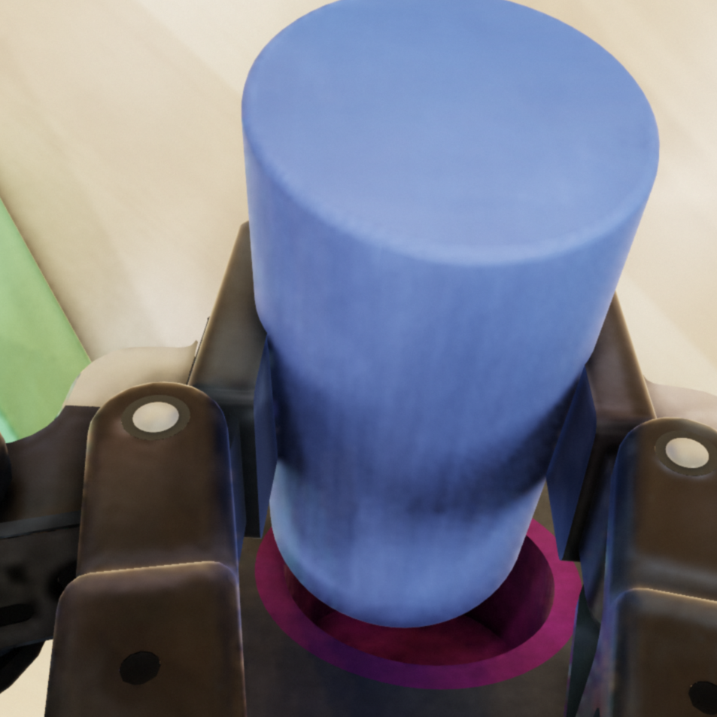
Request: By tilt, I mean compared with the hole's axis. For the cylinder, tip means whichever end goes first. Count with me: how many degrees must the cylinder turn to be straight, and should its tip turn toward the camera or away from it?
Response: 27 degrees, toward the camera.
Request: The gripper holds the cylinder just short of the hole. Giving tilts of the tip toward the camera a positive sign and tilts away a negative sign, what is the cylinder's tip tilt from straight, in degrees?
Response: -27°
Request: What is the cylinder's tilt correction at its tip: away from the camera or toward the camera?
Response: The tip needs 27° toward the camera.
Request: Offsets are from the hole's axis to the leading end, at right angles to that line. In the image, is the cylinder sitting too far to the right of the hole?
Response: No
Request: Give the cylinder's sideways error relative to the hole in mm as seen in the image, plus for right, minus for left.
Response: -4.4 mm
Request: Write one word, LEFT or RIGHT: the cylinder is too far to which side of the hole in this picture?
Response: LEFT
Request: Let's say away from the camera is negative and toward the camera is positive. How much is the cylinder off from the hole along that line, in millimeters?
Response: -1.9 mm
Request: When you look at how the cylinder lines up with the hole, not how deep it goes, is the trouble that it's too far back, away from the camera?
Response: Yes
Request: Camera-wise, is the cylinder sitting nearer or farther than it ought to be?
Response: farther
